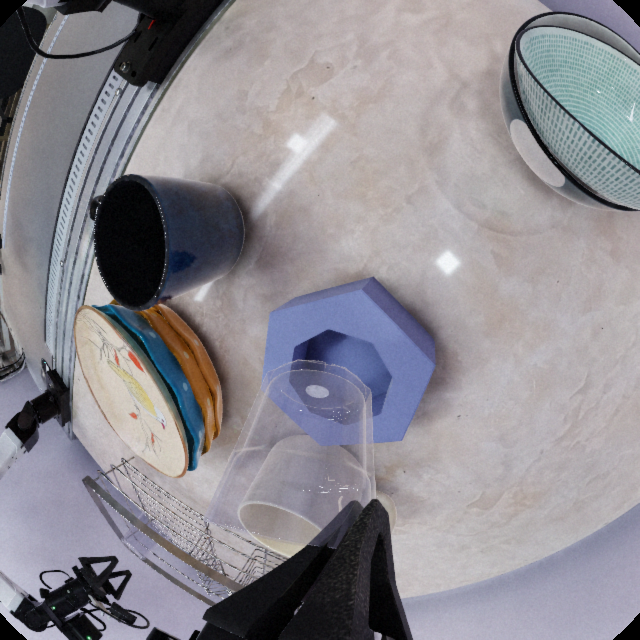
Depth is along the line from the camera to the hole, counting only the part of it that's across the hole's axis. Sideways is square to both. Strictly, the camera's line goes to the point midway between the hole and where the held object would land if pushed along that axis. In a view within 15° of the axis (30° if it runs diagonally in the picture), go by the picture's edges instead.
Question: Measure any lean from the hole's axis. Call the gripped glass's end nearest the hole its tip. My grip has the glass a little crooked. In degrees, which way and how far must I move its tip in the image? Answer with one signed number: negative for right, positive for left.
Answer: -19°

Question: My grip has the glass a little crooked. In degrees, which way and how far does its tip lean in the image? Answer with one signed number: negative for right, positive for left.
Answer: 19°

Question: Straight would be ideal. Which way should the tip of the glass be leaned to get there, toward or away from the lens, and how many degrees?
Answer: Away from the lens, 20°

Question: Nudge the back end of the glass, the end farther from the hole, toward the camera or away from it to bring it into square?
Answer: Toward the camera

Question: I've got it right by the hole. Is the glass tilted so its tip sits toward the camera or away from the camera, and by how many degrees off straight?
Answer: Tip toward the camera, 20°

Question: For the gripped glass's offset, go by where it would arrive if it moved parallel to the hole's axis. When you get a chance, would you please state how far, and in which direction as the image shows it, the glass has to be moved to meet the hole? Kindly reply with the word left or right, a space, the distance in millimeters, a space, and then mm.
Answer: right 8.6 mm
